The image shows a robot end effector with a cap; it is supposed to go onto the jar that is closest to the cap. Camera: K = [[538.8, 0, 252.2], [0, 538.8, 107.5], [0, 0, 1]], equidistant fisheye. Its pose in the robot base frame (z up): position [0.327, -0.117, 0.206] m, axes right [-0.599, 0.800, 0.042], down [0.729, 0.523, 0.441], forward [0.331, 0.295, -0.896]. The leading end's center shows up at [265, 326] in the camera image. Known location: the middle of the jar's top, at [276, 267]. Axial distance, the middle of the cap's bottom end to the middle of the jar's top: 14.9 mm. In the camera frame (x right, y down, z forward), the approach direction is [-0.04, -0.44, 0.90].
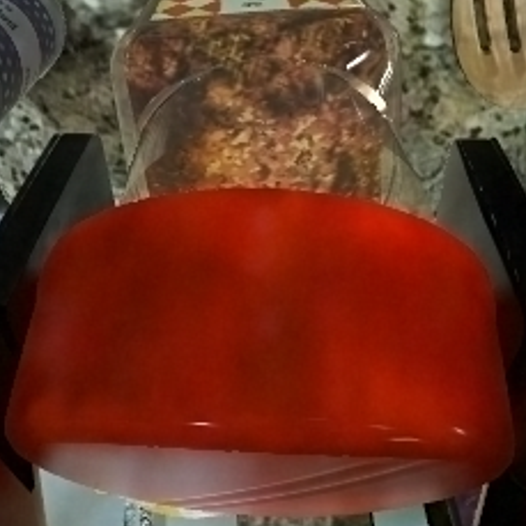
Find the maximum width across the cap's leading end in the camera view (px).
447

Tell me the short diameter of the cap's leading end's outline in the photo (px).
211

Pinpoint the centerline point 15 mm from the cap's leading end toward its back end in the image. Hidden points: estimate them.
[259, 438]

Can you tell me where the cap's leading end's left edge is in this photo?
[58, 313]

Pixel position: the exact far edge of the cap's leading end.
[279, 395]

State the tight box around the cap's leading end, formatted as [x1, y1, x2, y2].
[44, 181, 491, 395]

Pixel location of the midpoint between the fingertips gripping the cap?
[272, 175]

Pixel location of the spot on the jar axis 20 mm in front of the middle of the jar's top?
[287, 372]

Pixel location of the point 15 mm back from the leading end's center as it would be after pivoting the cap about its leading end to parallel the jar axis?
[273, 426]

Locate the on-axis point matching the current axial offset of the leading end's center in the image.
[284, 342]

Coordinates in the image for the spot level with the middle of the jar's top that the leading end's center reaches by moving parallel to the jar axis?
[259, 251]

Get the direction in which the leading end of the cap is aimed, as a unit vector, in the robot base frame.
[-0.26, -0.08, -0.96]

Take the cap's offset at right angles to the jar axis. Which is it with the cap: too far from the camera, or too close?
Too close to the camera, 4 mm.

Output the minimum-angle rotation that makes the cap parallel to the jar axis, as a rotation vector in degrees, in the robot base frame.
[4, -15, 0]

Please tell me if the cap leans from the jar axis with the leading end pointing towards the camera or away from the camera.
towards

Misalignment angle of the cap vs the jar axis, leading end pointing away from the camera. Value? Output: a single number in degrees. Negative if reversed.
-14

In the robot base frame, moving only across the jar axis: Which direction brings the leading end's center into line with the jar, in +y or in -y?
+y

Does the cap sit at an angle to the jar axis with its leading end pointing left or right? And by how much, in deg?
7° right

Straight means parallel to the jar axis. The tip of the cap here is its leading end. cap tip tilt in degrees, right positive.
7

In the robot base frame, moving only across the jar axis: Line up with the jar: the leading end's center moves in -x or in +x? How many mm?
1 mm +x
